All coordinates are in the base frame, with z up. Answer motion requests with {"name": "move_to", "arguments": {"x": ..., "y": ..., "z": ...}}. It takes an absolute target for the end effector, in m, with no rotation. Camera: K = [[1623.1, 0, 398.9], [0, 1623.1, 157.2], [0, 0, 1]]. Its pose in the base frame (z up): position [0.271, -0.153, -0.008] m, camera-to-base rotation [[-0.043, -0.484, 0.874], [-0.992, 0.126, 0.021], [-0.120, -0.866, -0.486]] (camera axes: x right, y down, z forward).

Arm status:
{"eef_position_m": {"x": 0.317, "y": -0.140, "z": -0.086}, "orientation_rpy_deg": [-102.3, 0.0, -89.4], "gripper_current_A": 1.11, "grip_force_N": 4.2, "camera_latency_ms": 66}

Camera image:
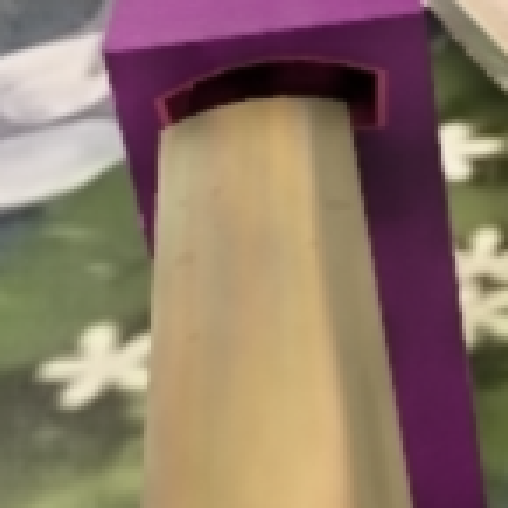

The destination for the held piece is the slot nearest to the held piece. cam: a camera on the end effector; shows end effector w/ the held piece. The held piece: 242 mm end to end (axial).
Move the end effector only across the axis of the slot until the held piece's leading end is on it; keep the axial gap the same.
{"name": "move_to", "arguments": {"x": 0.317, "y": -0.142, "z": -0.084}}
